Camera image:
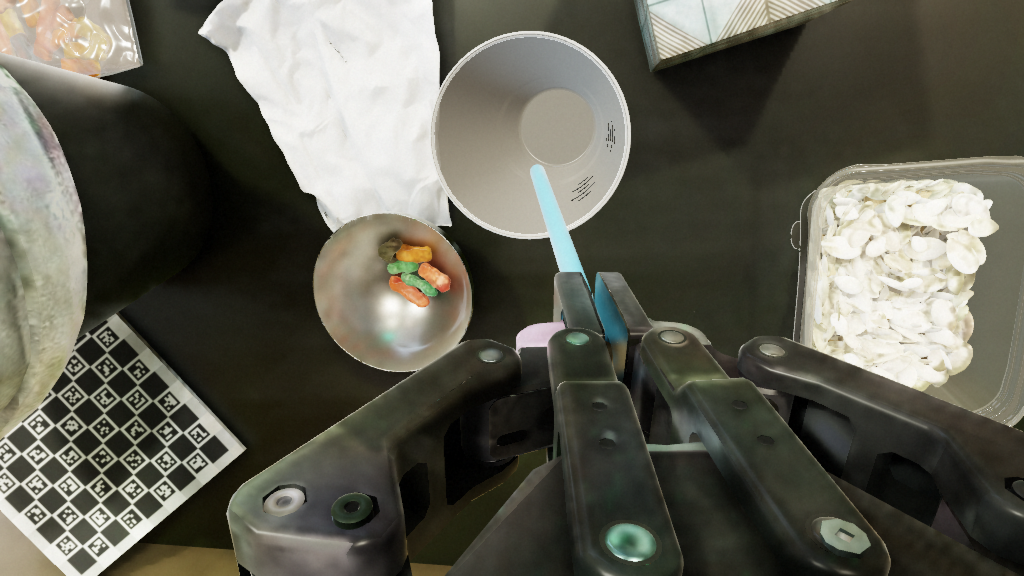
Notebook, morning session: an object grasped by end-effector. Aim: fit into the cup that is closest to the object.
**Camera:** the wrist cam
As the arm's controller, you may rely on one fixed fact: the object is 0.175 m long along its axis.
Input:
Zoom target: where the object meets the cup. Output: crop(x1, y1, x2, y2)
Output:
crop(360, 0, 800, 440)
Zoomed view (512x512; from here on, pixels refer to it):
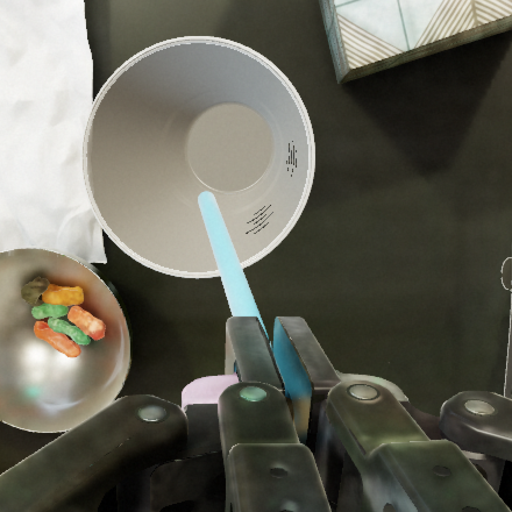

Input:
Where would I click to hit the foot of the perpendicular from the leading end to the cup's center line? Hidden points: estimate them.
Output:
(193, 162)

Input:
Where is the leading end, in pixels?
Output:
(206, 199)

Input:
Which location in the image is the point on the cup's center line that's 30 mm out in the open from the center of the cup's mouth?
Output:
(183, 166)

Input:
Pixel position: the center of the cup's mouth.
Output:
(194, 162)

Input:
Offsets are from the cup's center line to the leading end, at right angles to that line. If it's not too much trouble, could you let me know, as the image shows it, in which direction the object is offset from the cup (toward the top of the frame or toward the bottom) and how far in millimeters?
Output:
Toward the bottom of the frame, 14 mm

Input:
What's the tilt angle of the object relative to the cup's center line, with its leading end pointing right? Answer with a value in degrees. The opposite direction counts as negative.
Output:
-12

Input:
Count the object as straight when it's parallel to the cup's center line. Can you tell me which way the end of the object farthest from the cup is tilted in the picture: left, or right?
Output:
Right

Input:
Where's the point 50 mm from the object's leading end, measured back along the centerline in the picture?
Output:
(219, 238)

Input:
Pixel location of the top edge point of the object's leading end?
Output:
(206, 190)

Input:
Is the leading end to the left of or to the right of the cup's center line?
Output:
Right

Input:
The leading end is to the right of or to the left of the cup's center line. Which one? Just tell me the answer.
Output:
Right

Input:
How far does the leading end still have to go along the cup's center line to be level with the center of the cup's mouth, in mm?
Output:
Unclear from nearly end-on: about 0 to 7 mm. A side view would settle it.

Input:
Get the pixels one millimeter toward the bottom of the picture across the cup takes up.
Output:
2.5

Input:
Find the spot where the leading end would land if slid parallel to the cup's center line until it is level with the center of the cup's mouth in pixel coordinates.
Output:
(207, 198)

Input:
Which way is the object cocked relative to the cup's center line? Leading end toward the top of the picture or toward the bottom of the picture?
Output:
Up

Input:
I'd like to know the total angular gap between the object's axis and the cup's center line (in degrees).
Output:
16°
